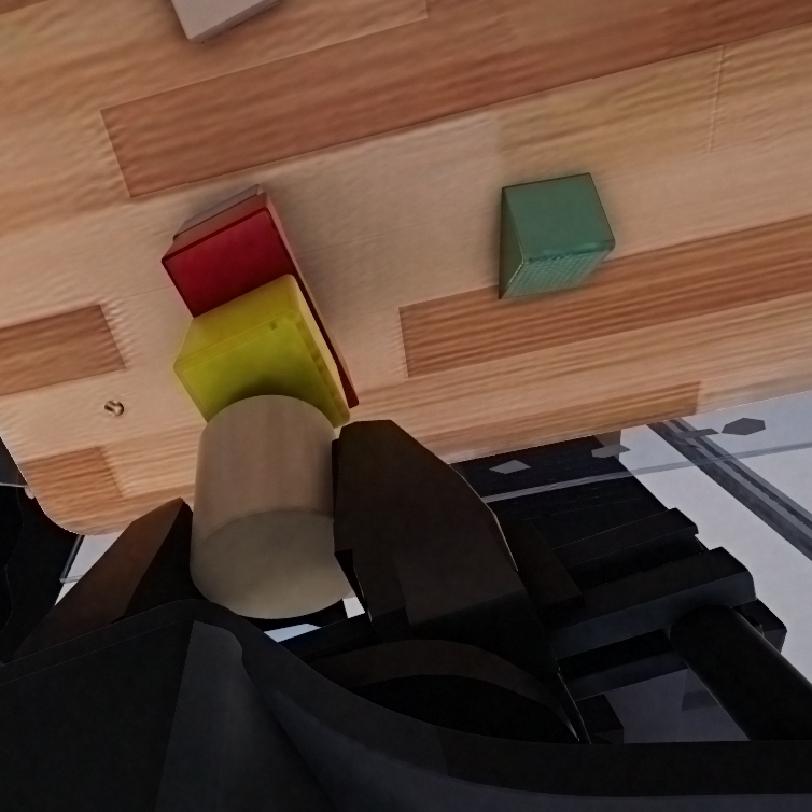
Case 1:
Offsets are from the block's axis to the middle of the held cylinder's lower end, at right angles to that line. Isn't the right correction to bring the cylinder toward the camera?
Yes

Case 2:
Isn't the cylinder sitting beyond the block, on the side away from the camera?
Yes

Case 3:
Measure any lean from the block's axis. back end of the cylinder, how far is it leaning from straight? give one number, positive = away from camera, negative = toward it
+6°

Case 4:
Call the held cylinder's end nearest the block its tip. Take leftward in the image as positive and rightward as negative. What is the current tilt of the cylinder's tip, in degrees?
4°

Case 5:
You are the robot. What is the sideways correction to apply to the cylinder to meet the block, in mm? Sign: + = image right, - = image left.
-1.1 mm

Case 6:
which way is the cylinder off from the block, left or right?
right

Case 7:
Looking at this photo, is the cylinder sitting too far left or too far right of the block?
It's sitting too far right.
